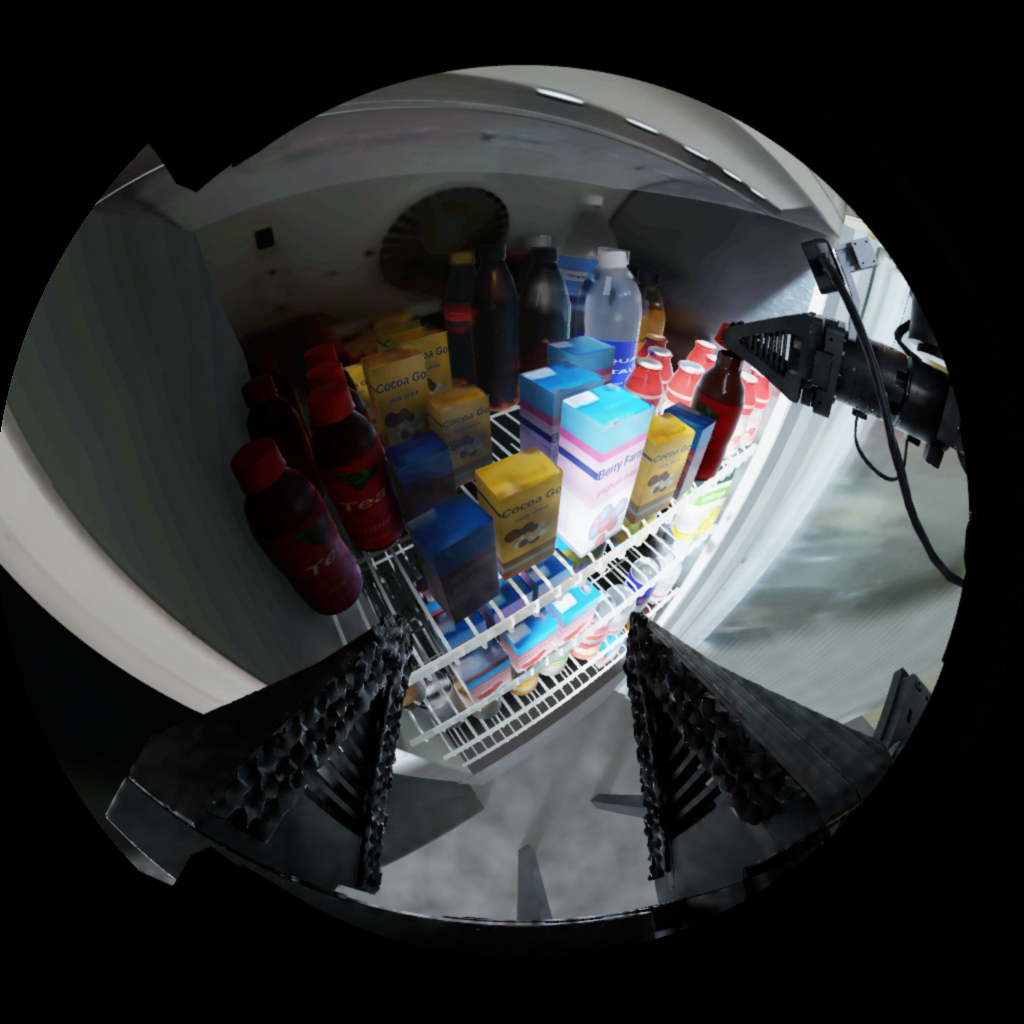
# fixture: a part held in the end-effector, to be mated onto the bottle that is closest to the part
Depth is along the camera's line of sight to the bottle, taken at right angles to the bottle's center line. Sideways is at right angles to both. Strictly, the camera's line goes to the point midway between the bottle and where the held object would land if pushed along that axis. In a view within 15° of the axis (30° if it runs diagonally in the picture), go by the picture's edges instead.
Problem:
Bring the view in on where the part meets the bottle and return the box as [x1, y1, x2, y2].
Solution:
[670, 310, 770, 410]
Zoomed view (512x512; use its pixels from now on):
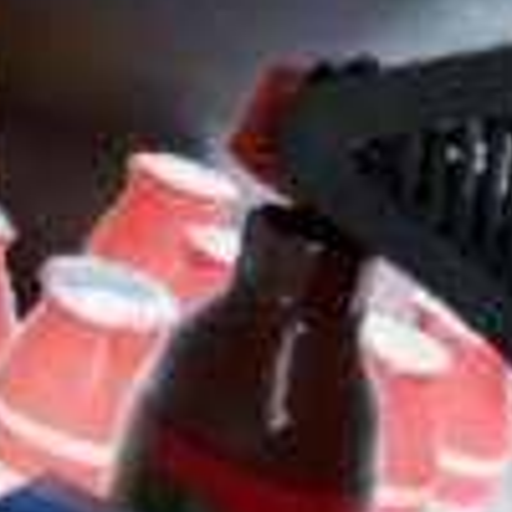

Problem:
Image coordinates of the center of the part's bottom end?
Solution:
(305, 184)

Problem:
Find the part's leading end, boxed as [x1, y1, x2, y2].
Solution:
[225, 136, 382, 235]

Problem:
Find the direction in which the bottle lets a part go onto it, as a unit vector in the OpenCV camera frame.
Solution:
[0.02, 0.69, 0.72]

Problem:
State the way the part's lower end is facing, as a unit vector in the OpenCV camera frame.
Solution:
[-0.11, 0.59, 0.80]

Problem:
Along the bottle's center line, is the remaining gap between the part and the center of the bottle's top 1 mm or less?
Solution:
no

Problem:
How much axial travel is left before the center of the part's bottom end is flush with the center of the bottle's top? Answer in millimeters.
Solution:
8.2 mm

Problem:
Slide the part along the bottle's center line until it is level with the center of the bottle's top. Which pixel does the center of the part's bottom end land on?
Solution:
(293, 226)

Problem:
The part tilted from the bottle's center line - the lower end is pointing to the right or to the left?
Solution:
left

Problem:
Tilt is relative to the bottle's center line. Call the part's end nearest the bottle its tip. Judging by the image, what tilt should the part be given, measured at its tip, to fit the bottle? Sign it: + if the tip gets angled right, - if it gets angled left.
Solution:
10°

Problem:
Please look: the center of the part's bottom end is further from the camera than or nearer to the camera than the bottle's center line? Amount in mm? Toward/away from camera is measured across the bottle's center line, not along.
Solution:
Can't tell exactly from this view: somewhere between 5.0 mm nearer and 10.0 mm further. I'd look again from closer, or from another side.
